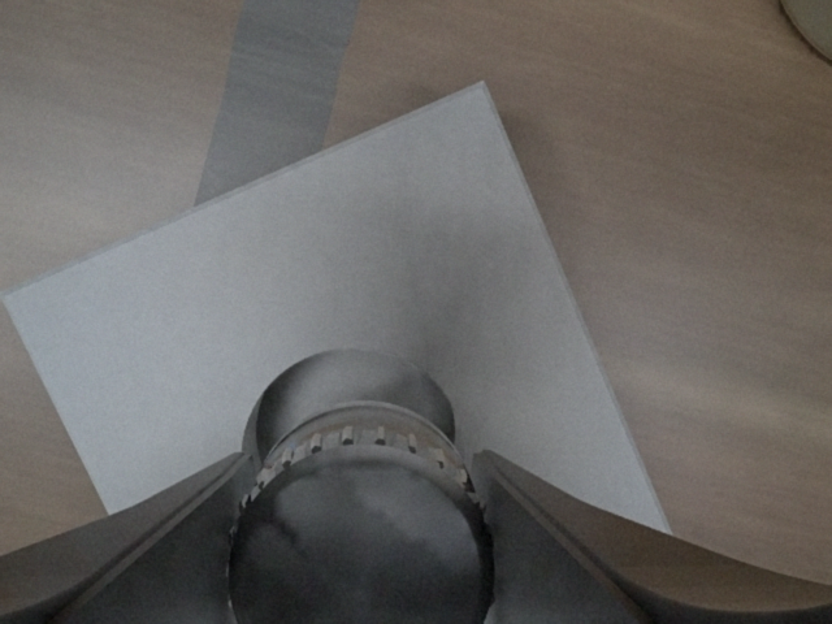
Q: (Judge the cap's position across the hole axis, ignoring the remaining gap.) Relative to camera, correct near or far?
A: Near

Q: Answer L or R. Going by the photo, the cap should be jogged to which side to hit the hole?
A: L
